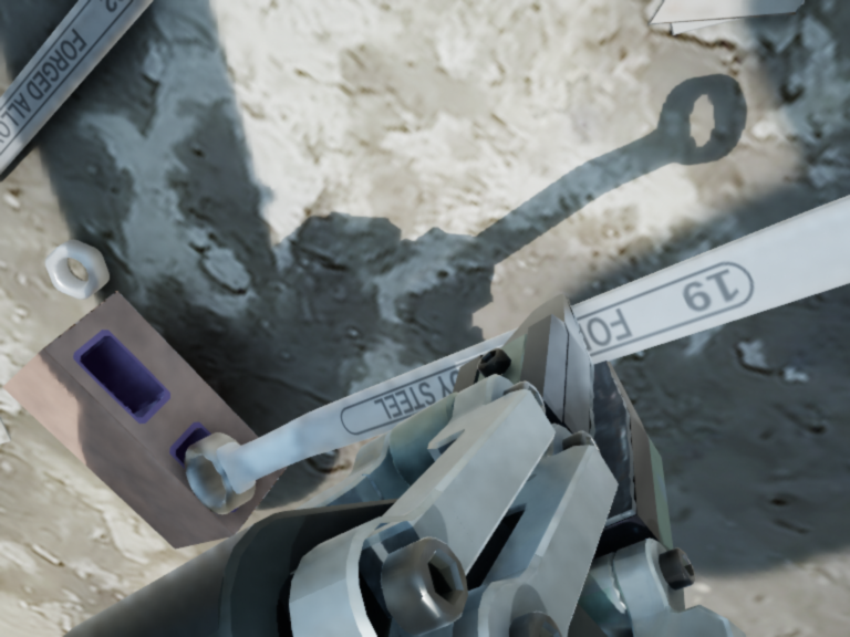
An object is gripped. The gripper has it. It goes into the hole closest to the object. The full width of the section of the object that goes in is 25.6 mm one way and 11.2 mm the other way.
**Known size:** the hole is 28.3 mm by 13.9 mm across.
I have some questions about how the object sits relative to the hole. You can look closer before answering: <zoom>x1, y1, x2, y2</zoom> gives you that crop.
<zoom>120, 350, 370, 600</zoom>
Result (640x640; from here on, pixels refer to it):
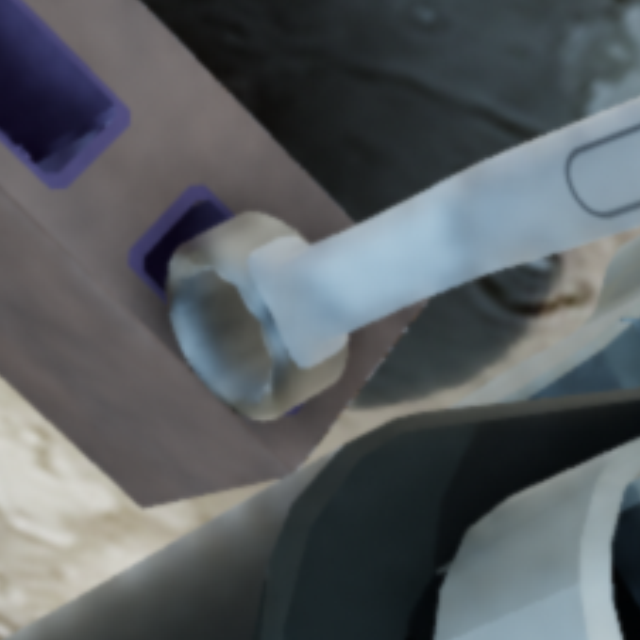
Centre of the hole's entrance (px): (242, 299)
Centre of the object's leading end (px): (212, 330)
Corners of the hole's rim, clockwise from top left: (203, 193), (342, 332), (282, 407), (136, 264)
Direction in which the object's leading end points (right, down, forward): [-0.66, 0.31, 0.68]
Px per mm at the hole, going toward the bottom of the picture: 7.3
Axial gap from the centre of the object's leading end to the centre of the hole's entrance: 1 mm
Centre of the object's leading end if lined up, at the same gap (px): (244, 299)
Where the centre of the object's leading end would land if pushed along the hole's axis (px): (210, 331)
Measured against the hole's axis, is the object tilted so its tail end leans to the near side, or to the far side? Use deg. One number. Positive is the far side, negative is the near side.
0
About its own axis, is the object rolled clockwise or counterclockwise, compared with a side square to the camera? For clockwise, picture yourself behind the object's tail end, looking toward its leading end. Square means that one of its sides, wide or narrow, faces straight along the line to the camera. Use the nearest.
Counterclockwise
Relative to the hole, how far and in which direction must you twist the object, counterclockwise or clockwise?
Twist it 20° counterclockwise.
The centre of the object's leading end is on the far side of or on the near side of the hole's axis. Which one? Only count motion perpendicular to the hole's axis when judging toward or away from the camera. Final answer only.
Near side
